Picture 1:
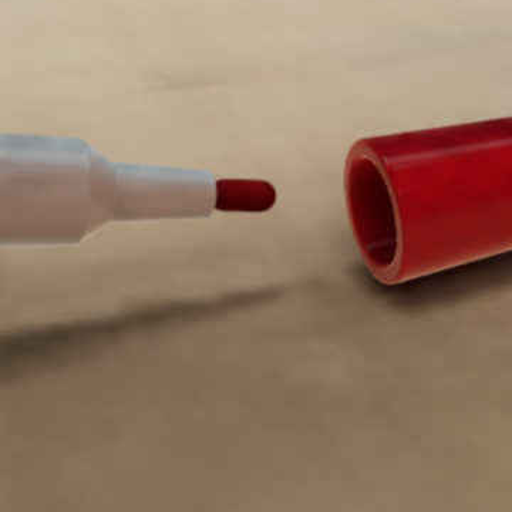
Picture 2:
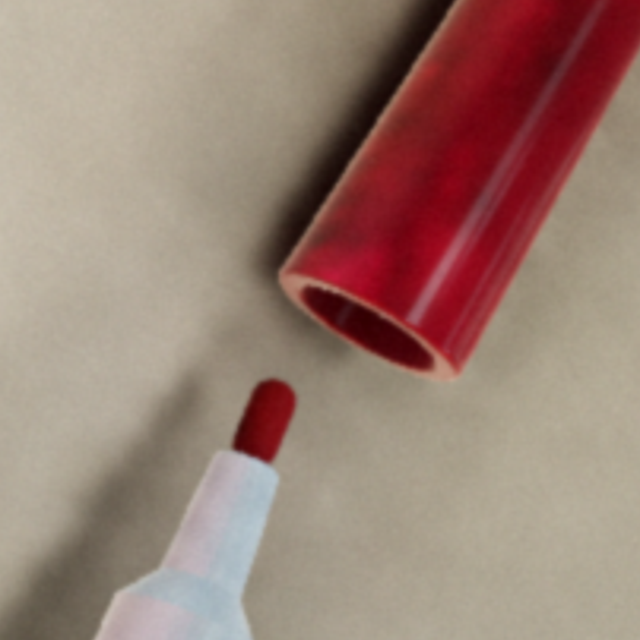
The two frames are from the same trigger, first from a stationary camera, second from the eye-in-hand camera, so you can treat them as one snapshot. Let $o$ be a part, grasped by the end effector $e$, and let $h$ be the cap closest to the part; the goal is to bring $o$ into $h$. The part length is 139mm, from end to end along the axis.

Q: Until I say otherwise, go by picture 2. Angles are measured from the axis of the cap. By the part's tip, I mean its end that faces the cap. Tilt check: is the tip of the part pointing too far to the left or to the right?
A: left
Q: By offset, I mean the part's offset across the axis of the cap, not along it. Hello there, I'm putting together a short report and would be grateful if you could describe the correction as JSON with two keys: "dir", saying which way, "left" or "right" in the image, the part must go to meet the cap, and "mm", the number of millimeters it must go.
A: {"dir": "right", "mm": 3.6}
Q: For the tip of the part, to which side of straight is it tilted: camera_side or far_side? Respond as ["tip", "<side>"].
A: ["tip", "far_side"]
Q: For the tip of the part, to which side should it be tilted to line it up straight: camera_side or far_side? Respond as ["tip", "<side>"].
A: ["tip", "camera_side"]
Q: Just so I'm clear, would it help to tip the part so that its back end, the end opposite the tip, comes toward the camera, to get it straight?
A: No
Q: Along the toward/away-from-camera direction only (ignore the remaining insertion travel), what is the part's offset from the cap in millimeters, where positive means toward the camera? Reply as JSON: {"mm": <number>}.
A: {"mm": 6.2}
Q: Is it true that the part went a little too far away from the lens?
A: No
